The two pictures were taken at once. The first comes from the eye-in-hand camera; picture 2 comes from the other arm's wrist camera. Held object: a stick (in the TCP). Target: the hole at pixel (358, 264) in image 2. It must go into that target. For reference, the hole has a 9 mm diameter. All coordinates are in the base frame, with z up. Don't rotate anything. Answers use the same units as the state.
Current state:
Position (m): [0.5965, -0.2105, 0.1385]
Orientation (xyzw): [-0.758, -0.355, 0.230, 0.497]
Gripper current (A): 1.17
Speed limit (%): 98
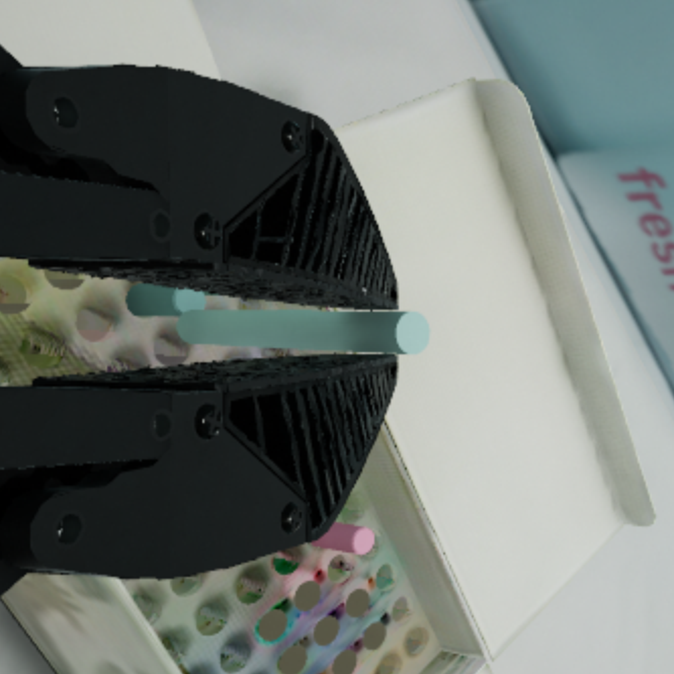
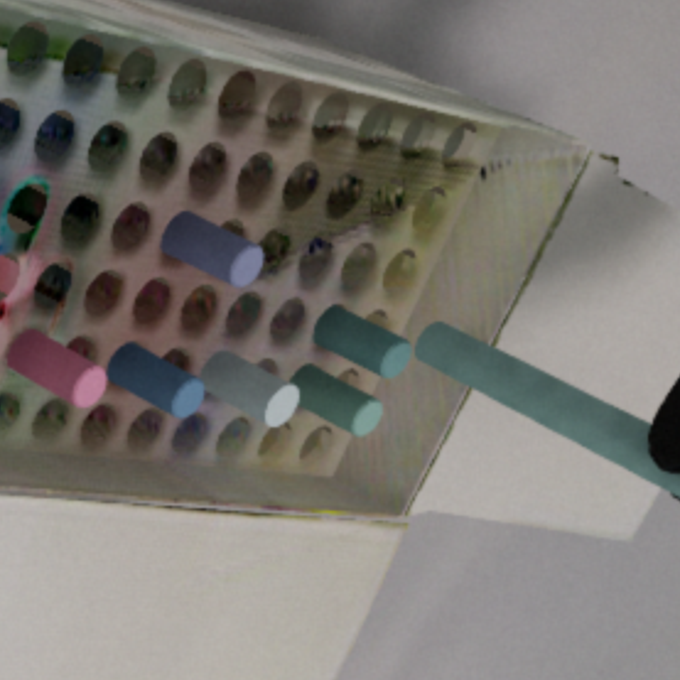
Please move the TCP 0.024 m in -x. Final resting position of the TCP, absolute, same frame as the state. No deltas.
[0.5725, -0.2105, 0.1385]
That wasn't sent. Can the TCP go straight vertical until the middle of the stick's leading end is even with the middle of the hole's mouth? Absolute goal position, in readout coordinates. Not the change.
[0.5965, -0.2105, 0.1128]
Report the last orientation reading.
[-0.758, -0.355, 0.230, 0.497]
